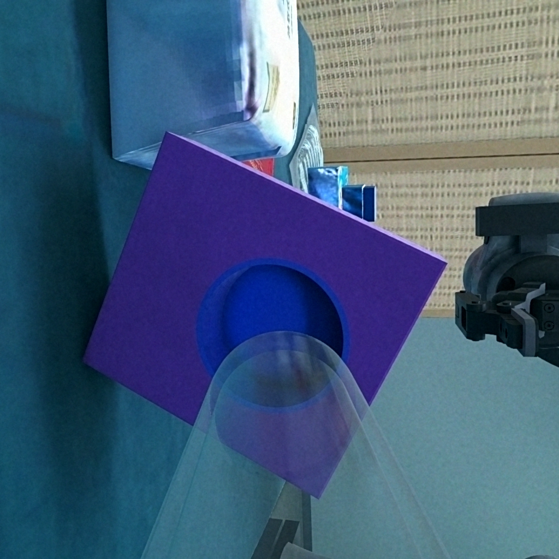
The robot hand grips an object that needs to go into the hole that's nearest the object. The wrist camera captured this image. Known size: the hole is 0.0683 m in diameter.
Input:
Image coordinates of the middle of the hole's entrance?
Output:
(269, 337)
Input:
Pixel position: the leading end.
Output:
(282, 402)
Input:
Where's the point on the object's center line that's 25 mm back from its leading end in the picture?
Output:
(284, 425)
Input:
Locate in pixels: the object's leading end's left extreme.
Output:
(209, 402)
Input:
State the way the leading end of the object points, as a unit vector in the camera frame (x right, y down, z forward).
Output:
[-0.01, -0.11, 0.99]
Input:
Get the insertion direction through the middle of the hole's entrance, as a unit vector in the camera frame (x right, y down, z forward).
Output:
[0.25, -0.14, 0.96]
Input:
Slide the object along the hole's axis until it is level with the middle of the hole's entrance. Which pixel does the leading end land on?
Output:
(287, 395)
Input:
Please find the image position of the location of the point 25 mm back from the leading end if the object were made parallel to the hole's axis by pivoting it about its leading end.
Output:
(267, 426)
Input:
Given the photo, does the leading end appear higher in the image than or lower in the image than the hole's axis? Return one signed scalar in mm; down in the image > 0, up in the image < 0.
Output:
27.5
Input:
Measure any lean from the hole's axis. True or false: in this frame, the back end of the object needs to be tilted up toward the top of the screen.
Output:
False
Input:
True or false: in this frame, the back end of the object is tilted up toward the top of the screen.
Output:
True
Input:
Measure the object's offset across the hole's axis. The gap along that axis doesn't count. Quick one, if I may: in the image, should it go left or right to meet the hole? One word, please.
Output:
left
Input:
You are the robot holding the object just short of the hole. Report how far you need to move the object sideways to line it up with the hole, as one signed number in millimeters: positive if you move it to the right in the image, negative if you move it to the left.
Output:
-8.3 mm
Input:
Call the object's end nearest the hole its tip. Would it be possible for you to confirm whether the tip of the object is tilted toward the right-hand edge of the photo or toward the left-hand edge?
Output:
It is tilted toward the left-hand edge.
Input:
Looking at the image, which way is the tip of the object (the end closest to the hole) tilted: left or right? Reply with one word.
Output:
left
